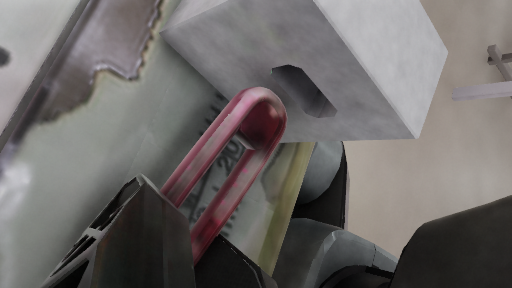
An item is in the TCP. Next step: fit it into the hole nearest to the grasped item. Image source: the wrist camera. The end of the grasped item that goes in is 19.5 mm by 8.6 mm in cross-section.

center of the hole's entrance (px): (304,93)
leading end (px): (273,97)
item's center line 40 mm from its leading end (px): (192,208)
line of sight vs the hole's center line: 58°
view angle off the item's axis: 65°
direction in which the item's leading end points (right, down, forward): [0.55, -0.77, 0.32]
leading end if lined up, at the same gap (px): (298,103)
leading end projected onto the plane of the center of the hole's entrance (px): (279,87)
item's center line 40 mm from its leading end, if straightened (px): (210,216)

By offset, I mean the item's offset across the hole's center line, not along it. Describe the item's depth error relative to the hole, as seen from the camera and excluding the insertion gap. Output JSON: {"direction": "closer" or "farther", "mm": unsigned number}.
{"direction": "farther", "mm": 3}

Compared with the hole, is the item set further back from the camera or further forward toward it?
Further back

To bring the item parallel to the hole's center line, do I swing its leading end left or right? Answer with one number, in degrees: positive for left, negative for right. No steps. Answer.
+7

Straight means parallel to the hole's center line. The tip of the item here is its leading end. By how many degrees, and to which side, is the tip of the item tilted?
7° to the right

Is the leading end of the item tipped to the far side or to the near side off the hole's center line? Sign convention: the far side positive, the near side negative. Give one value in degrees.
-4

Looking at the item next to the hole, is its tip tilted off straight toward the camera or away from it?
Its tip is tilted off toward the camera.

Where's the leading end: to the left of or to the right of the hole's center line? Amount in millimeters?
left, 7 mm

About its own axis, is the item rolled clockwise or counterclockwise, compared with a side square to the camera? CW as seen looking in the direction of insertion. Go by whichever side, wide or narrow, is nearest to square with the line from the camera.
clockwise
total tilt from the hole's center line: 8°
